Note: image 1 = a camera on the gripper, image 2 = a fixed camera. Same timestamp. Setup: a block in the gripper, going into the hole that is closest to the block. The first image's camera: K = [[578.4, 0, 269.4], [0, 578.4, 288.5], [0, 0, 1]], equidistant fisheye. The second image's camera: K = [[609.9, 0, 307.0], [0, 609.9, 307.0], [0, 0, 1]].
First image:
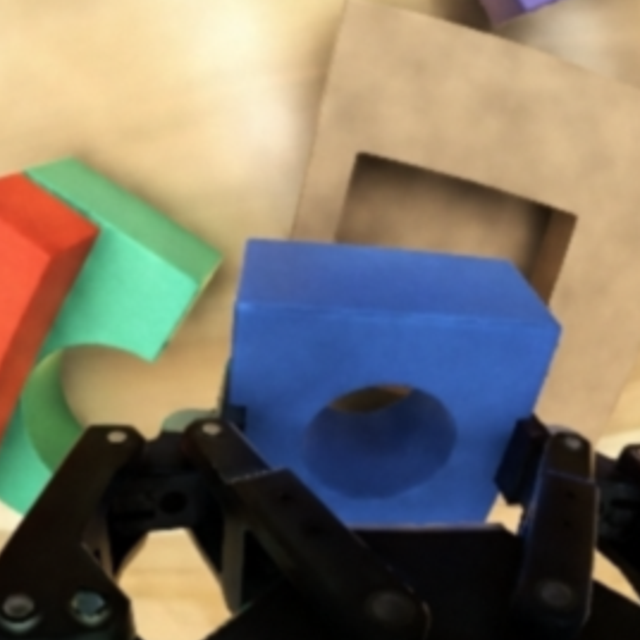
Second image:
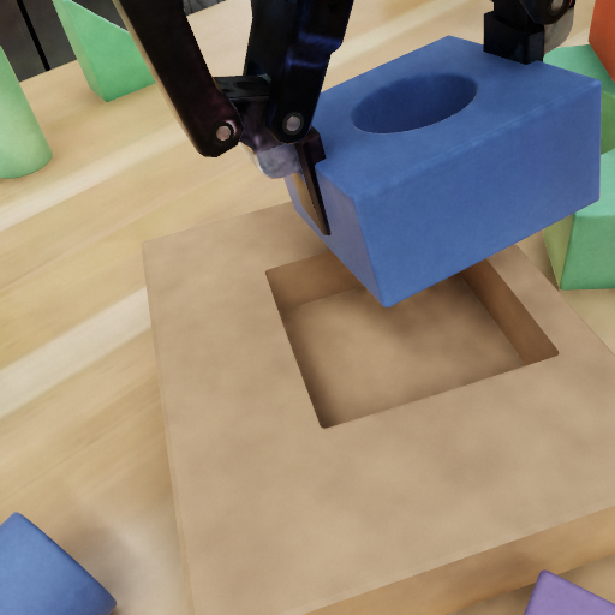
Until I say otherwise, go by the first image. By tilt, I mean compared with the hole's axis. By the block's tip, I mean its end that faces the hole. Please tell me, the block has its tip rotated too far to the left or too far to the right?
Too far to the left.
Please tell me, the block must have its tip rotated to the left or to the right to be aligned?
To the right.
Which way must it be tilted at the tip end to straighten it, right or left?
right
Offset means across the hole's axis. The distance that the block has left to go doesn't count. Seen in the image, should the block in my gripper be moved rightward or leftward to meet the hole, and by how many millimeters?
Rightward, 28.1 mm
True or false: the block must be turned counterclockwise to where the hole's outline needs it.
False
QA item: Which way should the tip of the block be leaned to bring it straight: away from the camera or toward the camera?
The tip should be leaned 10° away from the camera.
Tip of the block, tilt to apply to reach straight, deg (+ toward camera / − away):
-10°
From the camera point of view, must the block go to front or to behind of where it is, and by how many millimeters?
To front, 6.9 mm
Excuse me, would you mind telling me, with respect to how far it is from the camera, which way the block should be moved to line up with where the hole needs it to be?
Nearer the camera
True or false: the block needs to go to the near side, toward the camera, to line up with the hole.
True
